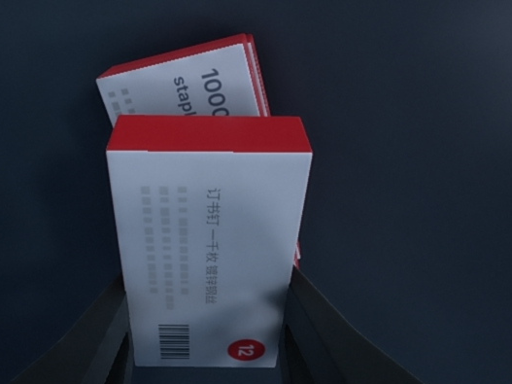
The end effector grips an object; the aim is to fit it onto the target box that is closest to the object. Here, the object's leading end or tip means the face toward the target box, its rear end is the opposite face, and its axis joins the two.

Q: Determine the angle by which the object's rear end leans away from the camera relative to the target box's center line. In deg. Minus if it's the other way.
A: 9
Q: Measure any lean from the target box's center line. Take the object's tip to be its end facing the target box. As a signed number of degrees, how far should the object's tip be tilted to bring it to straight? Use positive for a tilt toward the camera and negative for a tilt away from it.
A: -9°
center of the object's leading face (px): (207,236)
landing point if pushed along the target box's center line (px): (211,214)
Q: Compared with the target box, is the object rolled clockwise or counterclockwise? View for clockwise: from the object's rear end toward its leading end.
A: clockwise
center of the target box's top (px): (204,188)
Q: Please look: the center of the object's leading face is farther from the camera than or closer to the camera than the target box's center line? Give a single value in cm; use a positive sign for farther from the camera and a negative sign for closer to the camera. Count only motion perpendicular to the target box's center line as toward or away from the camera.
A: 0.70
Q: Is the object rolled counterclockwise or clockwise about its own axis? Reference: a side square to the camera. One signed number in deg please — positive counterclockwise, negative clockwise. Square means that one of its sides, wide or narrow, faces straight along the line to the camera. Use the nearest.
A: -1
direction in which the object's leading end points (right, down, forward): [0.00, -0.53, 0.85]
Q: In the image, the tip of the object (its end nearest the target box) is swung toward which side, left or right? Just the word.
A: left
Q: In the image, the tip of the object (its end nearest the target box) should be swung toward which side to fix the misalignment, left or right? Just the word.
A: right
